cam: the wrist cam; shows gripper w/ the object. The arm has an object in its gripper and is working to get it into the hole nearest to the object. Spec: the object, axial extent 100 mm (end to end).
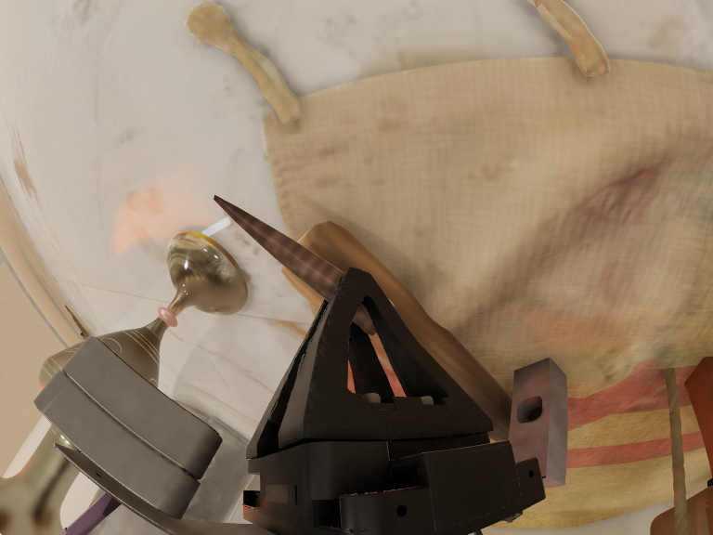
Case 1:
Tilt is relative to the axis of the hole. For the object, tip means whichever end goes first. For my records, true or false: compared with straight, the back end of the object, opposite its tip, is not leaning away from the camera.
False
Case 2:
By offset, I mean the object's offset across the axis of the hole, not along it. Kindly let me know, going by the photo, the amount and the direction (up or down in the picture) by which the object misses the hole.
Down, 10.7 mm
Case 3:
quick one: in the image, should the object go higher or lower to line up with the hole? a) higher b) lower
a
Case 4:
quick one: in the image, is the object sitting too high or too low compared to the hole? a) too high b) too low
b
